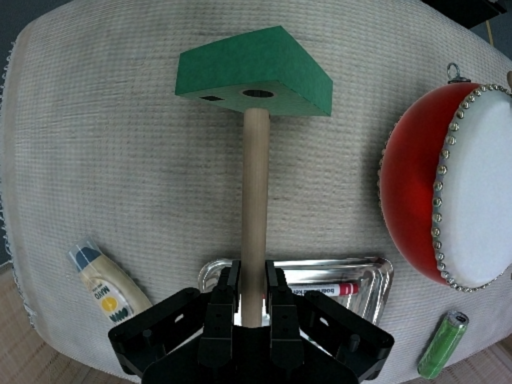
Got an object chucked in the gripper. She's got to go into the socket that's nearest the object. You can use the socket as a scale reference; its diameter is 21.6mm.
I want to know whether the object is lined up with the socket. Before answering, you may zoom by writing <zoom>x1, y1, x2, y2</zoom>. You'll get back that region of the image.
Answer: <zoom>160, 30, 330, 200</zoom>
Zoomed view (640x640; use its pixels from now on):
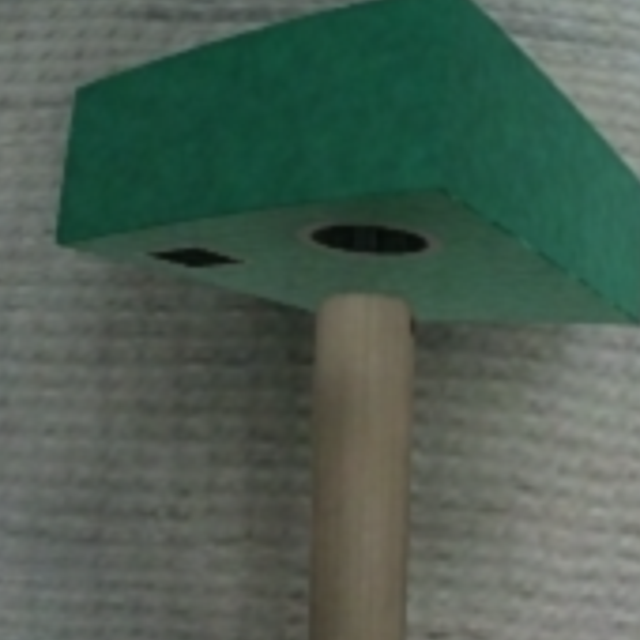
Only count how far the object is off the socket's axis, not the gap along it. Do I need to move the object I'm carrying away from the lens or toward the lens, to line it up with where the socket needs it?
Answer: I need to move it away from the lens.
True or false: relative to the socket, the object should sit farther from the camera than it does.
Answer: True
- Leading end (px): (366, 299)
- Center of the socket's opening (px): (369, 240)
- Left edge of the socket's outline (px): (310, 236)
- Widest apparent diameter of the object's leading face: 96 px
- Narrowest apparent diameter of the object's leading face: 16 px
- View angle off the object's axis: 80 deg
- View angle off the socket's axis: 76 deg
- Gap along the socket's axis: 12.9 mm
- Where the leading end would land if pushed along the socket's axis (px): (372, 227)
